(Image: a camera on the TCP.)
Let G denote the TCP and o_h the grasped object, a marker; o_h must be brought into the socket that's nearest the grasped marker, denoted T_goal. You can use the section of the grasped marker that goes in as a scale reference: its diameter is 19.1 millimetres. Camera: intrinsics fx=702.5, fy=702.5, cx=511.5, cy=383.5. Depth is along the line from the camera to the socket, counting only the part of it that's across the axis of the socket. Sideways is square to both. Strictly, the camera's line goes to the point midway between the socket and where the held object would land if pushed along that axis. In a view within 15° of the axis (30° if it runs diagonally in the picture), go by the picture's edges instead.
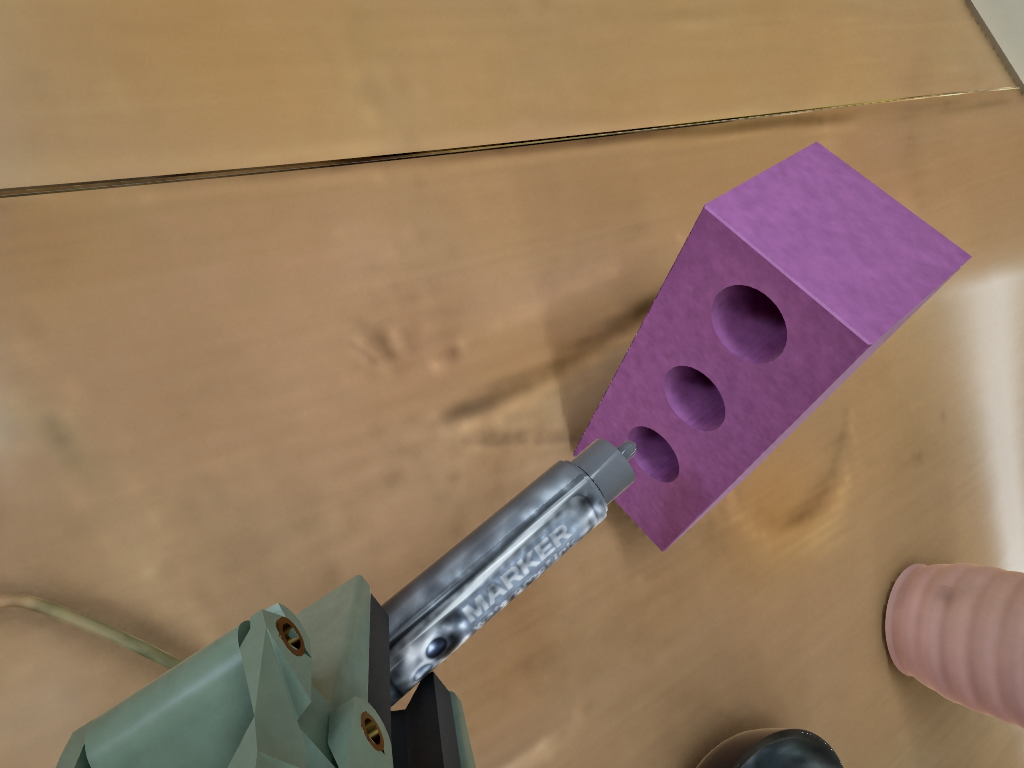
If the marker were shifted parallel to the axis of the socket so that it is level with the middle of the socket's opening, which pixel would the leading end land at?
(693, 398)

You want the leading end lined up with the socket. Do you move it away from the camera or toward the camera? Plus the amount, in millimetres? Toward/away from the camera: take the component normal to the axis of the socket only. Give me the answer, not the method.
Away, 0.2 mm

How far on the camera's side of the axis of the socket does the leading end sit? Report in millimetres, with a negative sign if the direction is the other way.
0.2

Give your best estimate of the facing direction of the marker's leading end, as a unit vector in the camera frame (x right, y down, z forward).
[0.76, -0.58, 0.29]

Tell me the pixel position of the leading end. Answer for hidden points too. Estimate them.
(634, 443)

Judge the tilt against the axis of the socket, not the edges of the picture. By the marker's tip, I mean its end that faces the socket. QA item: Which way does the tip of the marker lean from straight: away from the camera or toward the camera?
The tip leans 11.8° toward the camera.

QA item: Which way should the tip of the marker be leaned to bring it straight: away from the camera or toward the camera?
The tip should be leaned 11.8° away from the camera.

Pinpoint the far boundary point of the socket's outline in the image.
(675, 412)

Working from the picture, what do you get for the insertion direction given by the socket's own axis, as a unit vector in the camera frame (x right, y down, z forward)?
[0.75, -0.47, 0.47]

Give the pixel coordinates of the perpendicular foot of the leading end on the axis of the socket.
(634, 444)

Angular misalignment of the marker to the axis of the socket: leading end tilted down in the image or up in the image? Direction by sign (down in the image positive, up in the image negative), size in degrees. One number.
-2.6

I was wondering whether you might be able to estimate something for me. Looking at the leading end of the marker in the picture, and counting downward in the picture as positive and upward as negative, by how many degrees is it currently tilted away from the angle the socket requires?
-2.6°

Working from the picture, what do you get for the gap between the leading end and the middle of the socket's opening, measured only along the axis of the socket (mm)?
25.4 mm

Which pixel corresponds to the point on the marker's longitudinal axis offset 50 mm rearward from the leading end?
(491, 565)

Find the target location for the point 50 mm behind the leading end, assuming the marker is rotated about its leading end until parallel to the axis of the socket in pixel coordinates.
(493, 552)

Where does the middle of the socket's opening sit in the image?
(693, 398)
